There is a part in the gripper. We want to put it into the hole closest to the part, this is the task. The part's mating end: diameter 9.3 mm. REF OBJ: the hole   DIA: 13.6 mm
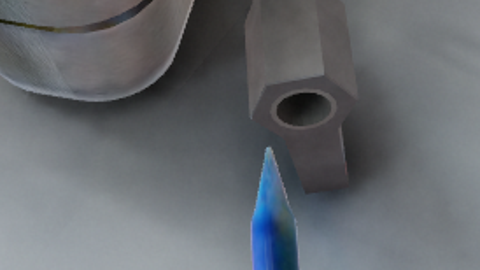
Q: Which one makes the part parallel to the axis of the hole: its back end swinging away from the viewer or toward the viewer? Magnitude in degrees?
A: toward, 0.4°
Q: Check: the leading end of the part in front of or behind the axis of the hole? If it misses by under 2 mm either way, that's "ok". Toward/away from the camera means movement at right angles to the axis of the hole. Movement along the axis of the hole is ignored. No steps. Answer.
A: in front
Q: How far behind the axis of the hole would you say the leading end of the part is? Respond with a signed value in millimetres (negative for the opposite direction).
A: -11.8
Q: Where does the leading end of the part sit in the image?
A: (268, 148)
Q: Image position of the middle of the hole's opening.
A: (303, 110)
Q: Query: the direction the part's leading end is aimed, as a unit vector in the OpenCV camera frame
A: [-0.08, -0.91, 0.41]
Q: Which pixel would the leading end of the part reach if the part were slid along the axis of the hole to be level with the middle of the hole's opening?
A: (264, 82)
